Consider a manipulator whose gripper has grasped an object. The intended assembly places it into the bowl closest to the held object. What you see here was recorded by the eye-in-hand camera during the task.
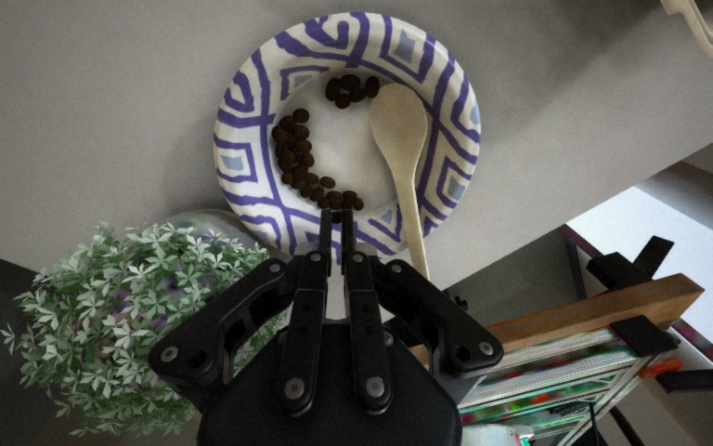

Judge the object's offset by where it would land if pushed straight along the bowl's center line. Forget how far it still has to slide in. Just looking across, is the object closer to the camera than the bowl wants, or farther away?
farther away
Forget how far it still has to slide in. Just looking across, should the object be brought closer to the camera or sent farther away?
closer
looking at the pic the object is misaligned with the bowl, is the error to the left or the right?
to the left
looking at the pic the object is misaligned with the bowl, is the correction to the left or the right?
to the right
